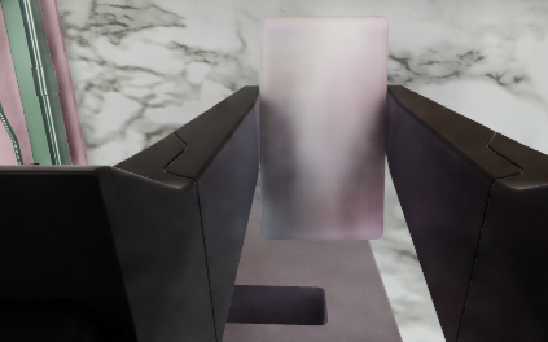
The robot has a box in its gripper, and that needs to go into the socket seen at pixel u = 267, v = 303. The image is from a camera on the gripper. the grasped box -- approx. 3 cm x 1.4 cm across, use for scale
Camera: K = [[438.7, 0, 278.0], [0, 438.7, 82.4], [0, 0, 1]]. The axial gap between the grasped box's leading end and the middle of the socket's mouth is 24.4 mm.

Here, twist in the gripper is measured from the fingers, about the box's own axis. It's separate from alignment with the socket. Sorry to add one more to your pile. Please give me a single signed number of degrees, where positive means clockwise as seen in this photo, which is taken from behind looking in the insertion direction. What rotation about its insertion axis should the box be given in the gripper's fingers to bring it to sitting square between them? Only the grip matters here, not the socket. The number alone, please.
3
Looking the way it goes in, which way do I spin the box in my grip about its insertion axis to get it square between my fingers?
Clockwise
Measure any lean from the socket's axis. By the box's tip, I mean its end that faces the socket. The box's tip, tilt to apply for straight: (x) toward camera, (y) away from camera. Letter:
y
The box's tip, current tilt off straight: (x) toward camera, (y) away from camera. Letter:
x
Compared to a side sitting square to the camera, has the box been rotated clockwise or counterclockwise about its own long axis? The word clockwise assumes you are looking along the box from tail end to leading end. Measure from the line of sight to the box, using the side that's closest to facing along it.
counterclockwise
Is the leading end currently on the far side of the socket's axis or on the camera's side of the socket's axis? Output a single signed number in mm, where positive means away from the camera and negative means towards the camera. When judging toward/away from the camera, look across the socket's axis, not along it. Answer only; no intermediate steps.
-5.2
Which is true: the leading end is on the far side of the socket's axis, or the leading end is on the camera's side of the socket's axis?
camera's side
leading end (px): [320, 230]
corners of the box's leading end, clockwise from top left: [262, 219], [372, 218], [384, 242], [260, 242]
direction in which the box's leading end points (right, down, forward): [0.00, 0.99, 0.10]
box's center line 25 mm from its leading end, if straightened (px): [321, 134]
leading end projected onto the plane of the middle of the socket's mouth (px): [318, 317]
